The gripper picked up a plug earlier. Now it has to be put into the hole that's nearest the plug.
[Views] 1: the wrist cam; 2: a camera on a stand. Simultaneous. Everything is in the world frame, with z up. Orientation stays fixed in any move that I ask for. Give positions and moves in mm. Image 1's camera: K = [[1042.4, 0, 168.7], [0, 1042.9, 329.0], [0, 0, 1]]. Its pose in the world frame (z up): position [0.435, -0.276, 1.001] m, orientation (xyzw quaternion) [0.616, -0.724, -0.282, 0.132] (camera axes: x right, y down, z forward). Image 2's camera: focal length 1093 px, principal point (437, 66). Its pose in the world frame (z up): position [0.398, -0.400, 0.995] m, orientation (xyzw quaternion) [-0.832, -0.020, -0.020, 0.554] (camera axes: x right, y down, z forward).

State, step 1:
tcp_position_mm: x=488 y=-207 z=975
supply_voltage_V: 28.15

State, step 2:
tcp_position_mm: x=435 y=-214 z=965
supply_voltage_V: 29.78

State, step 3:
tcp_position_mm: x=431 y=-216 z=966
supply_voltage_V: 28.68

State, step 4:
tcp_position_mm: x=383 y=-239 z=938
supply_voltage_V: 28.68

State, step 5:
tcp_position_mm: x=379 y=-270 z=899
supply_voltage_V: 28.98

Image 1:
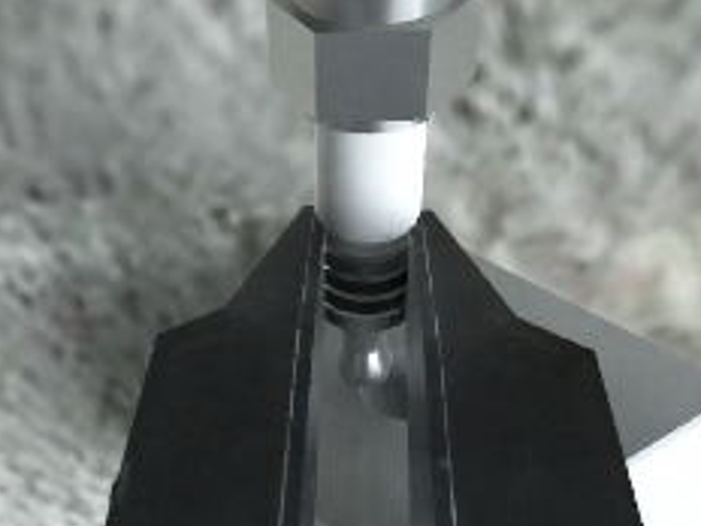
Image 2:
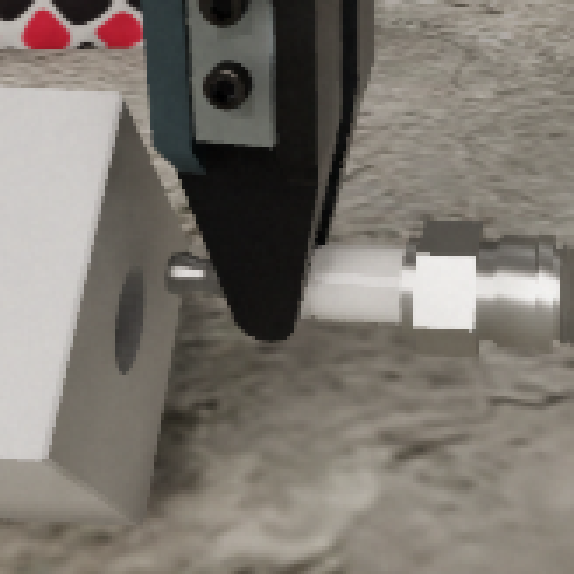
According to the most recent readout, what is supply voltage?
28.98 V
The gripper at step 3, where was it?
x=431 y=-216 z=966
